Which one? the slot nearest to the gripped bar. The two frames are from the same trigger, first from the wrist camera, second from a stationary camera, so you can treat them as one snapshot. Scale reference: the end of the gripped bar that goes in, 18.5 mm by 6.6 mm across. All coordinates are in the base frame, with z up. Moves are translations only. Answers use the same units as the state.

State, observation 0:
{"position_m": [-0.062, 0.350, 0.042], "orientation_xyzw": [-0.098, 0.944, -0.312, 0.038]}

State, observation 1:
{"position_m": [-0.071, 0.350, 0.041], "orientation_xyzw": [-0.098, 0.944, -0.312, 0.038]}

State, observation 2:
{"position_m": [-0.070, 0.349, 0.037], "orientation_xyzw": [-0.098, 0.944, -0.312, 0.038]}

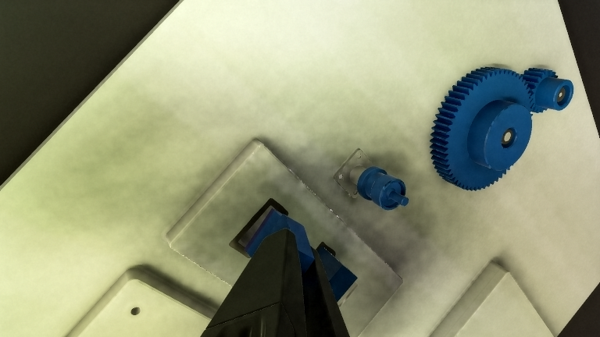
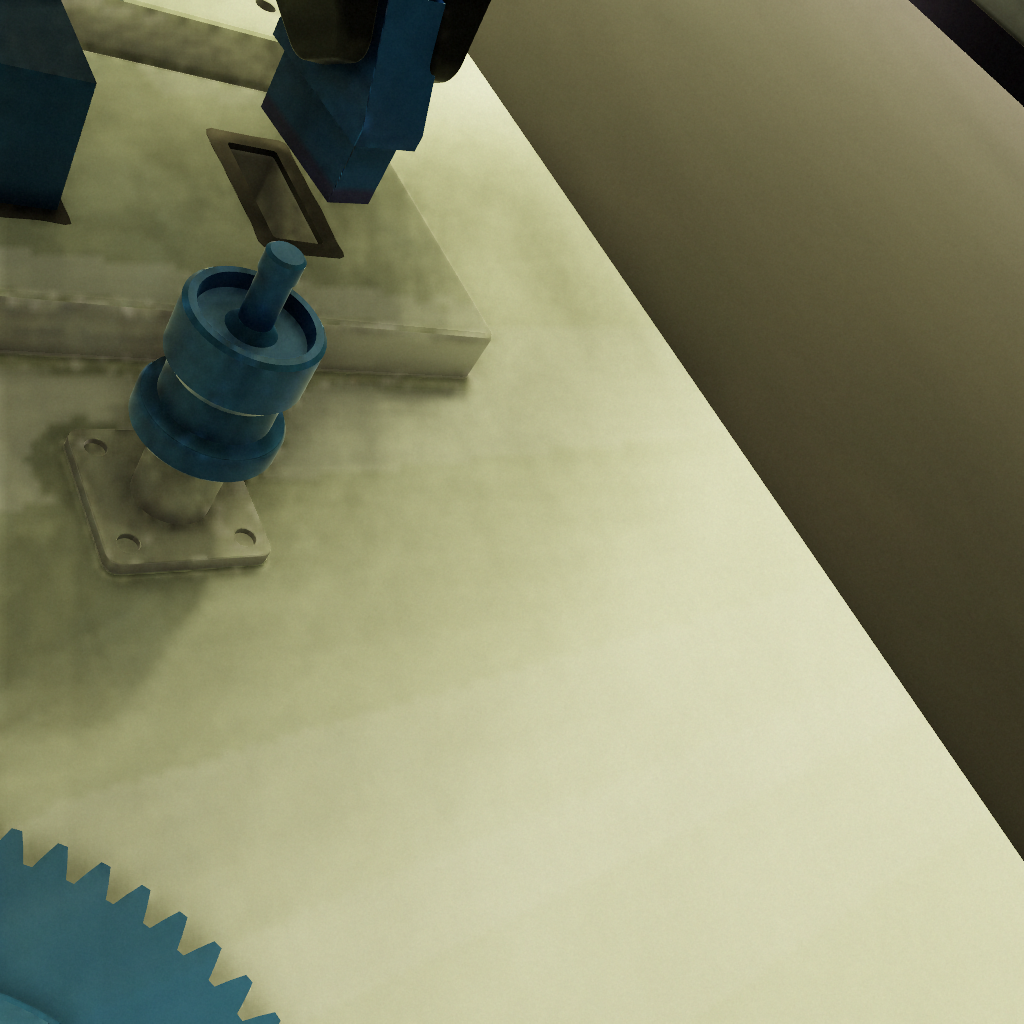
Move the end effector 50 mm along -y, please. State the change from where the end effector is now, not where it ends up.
[0.000, -0.050, 0.000]
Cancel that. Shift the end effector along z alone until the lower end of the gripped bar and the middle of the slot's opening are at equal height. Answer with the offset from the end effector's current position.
[0.000, 0.000, -0.007]
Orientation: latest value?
[-0.098, 0.944, -0.312, 0.038]
